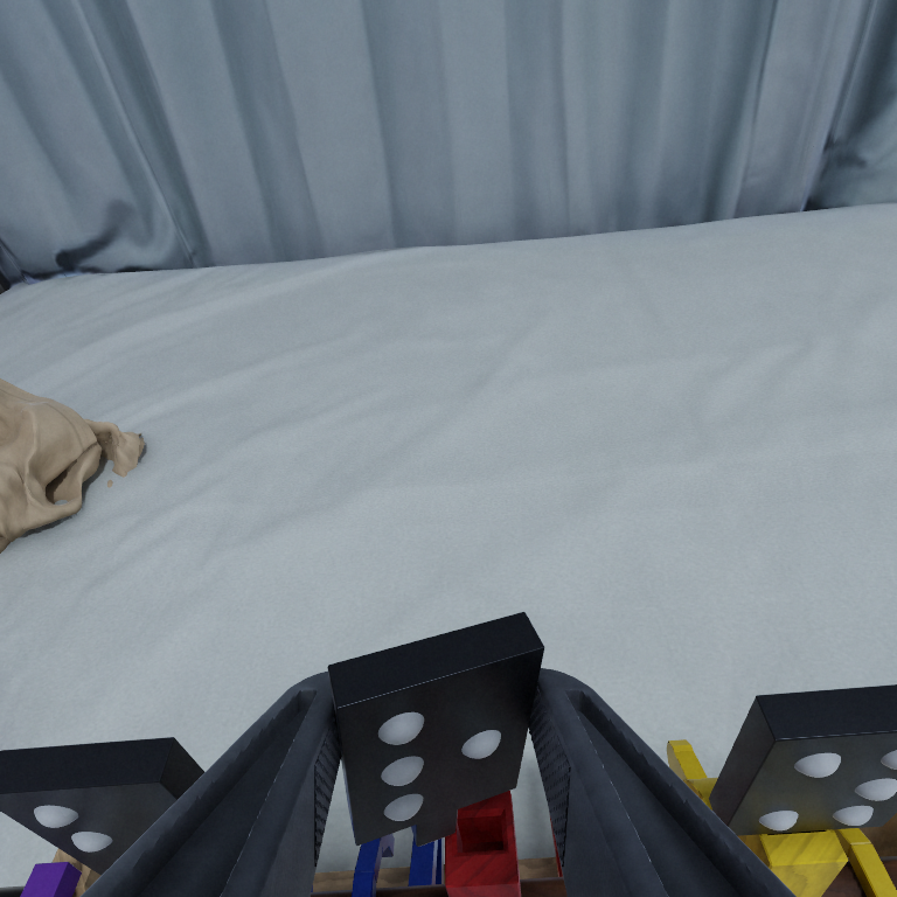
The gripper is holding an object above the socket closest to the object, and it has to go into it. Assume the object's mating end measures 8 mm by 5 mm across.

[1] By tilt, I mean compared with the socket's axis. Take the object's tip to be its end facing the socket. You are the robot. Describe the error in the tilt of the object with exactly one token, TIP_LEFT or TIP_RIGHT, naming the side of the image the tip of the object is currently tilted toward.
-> TIP_LEFT
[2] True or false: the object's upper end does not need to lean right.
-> true
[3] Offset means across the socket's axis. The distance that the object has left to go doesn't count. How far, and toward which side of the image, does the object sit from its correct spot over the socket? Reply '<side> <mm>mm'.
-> left 8.9mm
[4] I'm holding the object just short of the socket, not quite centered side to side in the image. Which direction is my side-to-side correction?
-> Rightward.
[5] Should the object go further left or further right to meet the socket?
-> right
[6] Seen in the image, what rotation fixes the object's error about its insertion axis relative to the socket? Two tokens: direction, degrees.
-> clockwise 18
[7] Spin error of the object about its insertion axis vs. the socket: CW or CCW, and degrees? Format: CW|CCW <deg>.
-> CCW 18
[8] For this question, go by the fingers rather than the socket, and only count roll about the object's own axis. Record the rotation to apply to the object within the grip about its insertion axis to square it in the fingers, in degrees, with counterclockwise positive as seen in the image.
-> -19°
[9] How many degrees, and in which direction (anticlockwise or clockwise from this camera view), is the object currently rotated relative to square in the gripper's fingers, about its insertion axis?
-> 19°, anticlockwise
